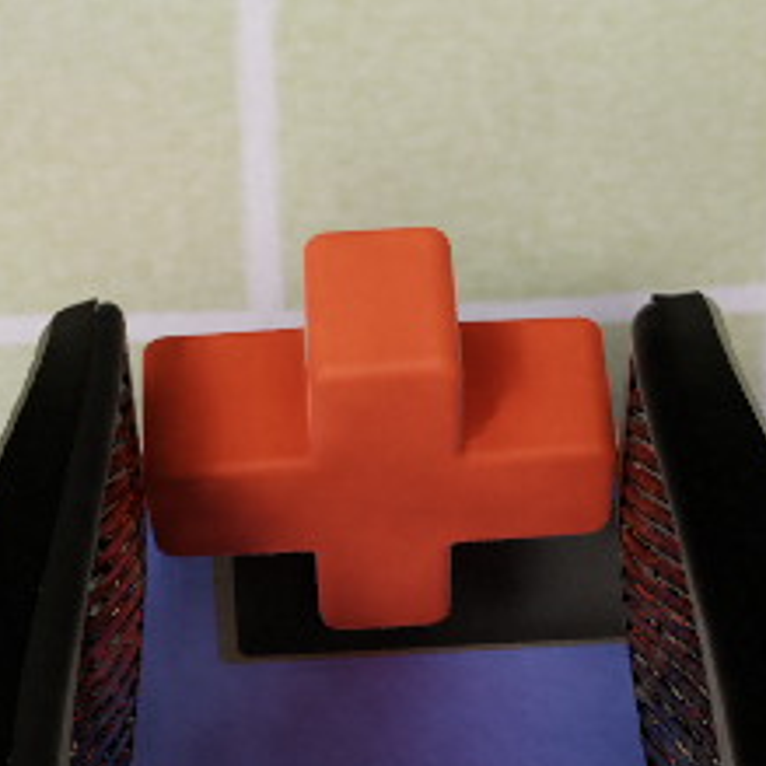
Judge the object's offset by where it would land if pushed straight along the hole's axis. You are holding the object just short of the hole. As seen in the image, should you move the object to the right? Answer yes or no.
Yes
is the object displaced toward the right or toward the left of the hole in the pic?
toward the left
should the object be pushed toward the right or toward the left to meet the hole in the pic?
toward the right
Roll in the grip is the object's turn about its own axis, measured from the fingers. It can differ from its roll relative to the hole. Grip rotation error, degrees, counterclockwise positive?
+2°
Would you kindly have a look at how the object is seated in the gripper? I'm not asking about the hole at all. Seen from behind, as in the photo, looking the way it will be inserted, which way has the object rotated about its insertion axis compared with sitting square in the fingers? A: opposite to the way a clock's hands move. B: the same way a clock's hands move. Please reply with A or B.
A
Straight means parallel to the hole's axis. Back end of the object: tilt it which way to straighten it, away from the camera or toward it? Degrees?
Away from the camera, 8°
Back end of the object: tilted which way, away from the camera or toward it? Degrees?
Toward the camera, 8°
